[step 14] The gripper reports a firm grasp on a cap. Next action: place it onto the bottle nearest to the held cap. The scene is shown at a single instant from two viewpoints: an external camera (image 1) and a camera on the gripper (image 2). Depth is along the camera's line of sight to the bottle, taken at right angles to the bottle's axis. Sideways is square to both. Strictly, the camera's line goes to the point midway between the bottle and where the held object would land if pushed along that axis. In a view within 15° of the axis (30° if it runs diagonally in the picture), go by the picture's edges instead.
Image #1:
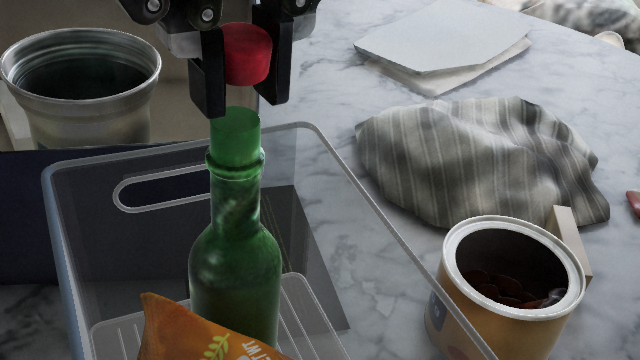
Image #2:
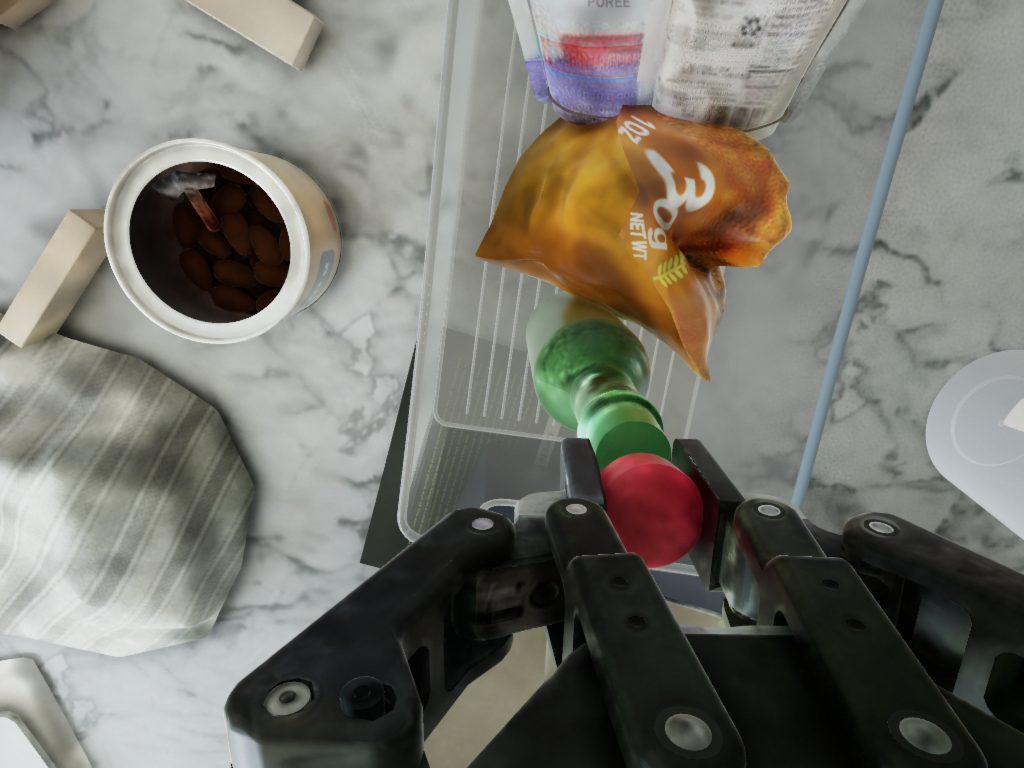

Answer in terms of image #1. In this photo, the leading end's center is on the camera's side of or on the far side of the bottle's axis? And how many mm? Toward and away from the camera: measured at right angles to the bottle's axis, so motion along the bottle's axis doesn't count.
Far side, 3.2 mm

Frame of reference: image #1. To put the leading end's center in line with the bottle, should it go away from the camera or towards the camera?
Towards

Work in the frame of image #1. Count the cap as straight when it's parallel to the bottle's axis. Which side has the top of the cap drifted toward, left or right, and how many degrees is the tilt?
Right, 4°

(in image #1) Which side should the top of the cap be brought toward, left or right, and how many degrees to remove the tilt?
Left, 4°

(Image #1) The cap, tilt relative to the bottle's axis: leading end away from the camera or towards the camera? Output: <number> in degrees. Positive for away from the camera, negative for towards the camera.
9
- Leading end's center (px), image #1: [239, 67]
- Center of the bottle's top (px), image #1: [235, 118]
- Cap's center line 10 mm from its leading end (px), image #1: [240, 47]
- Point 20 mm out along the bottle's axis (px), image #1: [235, 76]
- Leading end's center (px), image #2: [639, 501]
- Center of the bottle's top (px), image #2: [633, 457]
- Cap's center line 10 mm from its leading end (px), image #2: [649, 513]
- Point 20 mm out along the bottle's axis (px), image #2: [649, 488]
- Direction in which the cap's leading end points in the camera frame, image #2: [-0.03, -0.10, 0.99]
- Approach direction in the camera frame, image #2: [-0.01, -0.27, 0.96]
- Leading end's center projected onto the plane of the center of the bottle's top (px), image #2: [622, 465]
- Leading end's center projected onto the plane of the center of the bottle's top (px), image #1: [238, 114]
